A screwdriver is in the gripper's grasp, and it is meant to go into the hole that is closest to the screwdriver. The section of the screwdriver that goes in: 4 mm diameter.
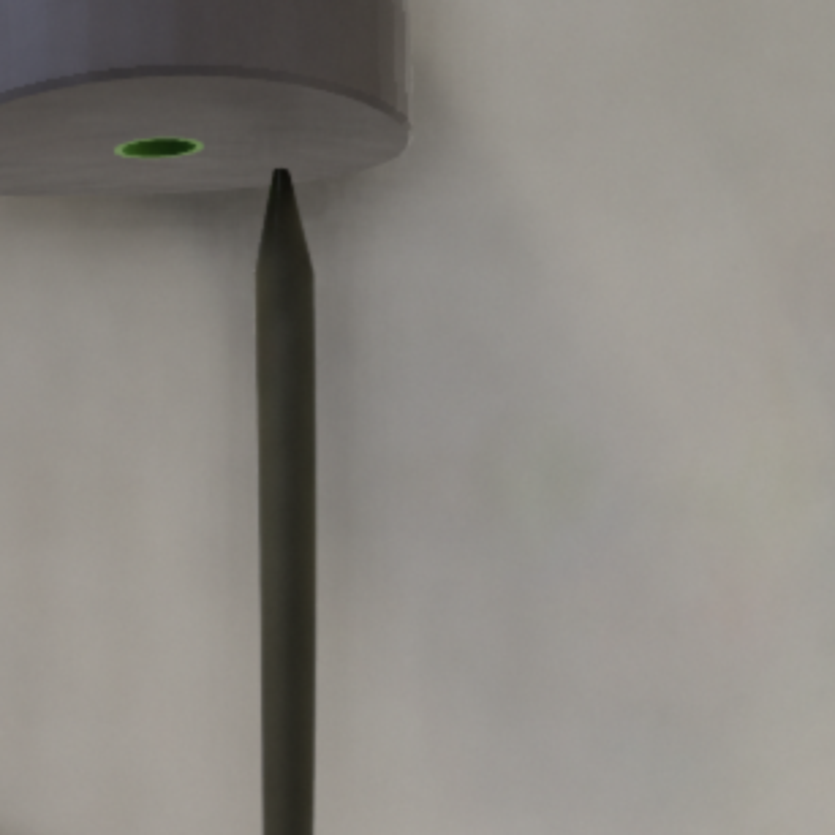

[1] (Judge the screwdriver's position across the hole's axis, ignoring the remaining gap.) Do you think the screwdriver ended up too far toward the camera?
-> Yes

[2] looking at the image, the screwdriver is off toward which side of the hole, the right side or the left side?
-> the right side

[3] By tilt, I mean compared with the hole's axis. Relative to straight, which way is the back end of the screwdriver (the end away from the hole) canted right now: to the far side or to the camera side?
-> Camera side
